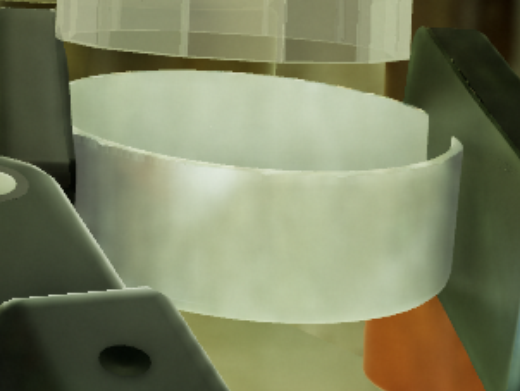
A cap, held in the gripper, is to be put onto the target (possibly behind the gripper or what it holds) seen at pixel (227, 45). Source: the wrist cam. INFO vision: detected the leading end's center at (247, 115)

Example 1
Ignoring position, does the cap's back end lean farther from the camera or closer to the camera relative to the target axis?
Farther
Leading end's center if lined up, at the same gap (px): (224, 111)
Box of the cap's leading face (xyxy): [42, 69, 464, 174]
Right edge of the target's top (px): (408, 55)
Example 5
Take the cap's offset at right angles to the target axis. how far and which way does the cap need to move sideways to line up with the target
2 mm left
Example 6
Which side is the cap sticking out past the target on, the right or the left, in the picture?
right
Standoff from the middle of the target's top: 7 mm
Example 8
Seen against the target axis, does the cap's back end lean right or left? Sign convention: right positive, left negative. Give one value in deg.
-1
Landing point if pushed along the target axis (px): (250, 47)
